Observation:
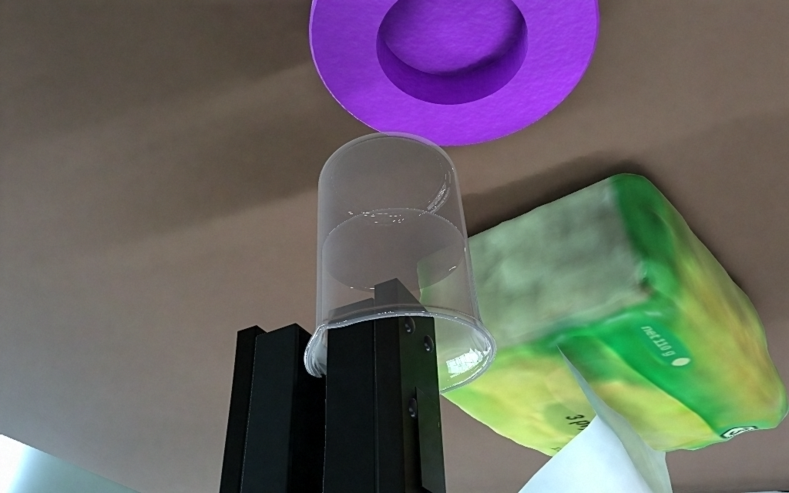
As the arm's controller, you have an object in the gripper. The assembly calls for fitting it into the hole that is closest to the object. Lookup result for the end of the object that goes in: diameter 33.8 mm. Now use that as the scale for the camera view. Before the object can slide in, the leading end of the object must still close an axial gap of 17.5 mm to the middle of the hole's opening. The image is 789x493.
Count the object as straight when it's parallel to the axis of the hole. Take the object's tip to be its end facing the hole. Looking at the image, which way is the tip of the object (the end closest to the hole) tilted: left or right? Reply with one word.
left
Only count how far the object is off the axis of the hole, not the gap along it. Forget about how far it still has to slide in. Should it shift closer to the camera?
Yes
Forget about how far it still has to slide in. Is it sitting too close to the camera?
No
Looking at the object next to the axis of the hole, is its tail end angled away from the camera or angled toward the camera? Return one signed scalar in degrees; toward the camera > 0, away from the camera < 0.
2
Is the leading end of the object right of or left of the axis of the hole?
Left
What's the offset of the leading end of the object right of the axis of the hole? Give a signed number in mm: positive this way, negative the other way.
-14.7
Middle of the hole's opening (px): [451, 47]
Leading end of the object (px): [387, 175]
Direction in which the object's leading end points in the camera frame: [-0.06, -0.80, 0.60]
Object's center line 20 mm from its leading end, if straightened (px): [384, 242]
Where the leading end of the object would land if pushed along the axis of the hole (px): [390, 124]
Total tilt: 5°
